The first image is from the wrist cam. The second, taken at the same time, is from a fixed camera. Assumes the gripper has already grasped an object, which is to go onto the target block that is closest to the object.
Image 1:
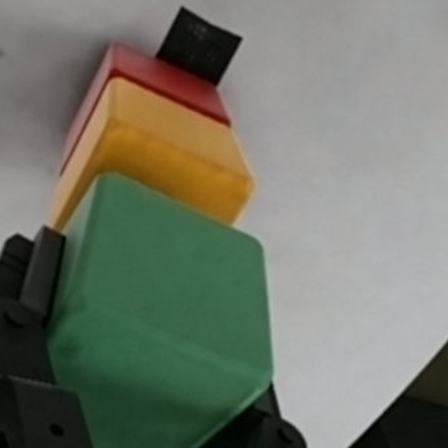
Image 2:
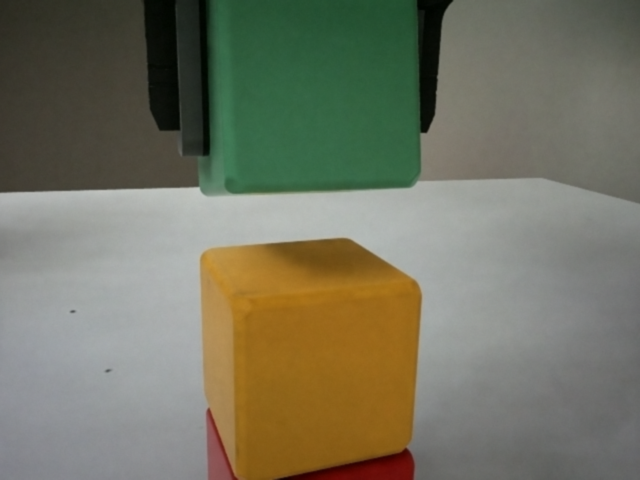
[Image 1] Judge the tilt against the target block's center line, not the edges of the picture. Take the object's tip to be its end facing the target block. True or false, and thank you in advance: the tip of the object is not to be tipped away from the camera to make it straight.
False
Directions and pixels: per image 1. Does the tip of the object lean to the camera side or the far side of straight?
It leans to the camera side, by 10°.
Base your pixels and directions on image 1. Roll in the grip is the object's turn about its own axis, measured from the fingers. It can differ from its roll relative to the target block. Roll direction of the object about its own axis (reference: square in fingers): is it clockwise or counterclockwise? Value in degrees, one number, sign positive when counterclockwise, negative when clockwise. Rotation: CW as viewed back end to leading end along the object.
2
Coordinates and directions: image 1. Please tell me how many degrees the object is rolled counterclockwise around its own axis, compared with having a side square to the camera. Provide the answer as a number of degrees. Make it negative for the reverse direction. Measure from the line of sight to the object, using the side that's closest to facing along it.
-23
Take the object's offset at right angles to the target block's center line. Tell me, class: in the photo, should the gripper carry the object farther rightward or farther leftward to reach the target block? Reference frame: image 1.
It should carry it farther rightward.
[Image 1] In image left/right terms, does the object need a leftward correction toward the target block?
No
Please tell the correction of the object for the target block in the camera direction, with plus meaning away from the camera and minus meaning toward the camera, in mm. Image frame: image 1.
-2.9 mm
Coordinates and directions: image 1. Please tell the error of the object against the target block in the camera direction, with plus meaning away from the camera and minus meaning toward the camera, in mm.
+2.9 mm
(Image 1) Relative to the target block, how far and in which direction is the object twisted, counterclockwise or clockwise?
It's twisted 2° clockwise.
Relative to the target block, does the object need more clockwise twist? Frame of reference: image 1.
No.
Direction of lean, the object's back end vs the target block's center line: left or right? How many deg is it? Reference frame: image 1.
6 degrees left
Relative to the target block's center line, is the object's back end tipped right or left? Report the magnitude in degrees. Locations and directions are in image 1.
6 degrees left
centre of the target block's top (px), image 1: (148, 222)
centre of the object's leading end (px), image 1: (142, 263)
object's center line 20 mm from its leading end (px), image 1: (135, 316)
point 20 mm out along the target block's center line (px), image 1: (150, 257)
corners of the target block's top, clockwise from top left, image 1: (110, 120), (258, 186), (181, 309), (41, 253)
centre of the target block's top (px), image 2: (303, 263)
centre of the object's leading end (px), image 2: (301, 192)
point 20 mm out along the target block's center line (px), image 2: (304, 188)
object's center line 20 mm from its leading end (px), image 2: (298, 116)
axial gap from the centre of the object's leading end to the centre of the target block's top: 18.3 mm
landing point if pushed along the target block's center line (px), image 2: (300, 259)
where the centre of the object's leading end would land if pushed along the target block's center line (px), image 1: (141, 231)
